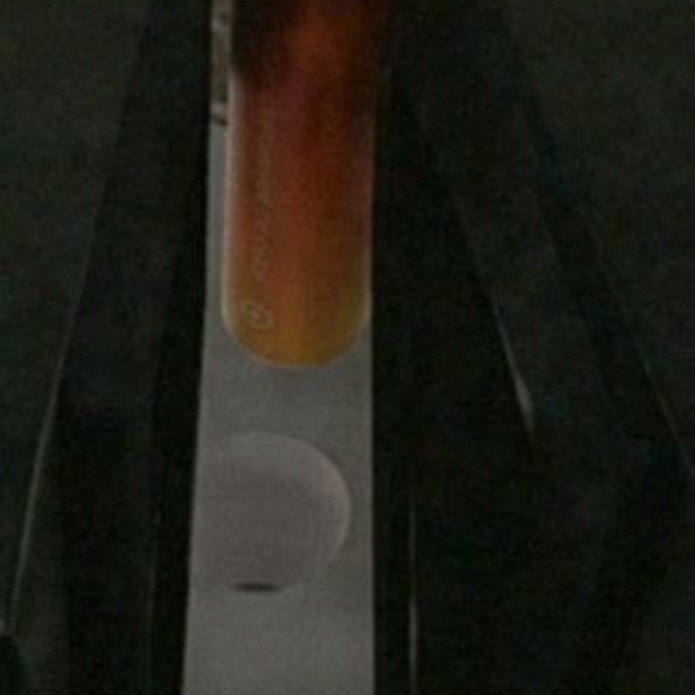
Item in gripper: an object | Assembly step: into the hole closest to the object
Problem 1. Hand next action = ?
Move the object 1.9 mm to the left and 2.4 mm further from the camera. Then slide it straight in.
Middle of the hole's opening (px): (259, 509)
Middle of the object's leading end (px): (294, 320)
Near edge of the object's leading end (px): (292, 380)
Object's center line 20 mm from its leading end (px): (309, 131)
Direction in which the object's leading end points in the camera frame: [-0.10, 0.68, 0.73]
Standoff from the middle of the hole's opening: 30.0 mm
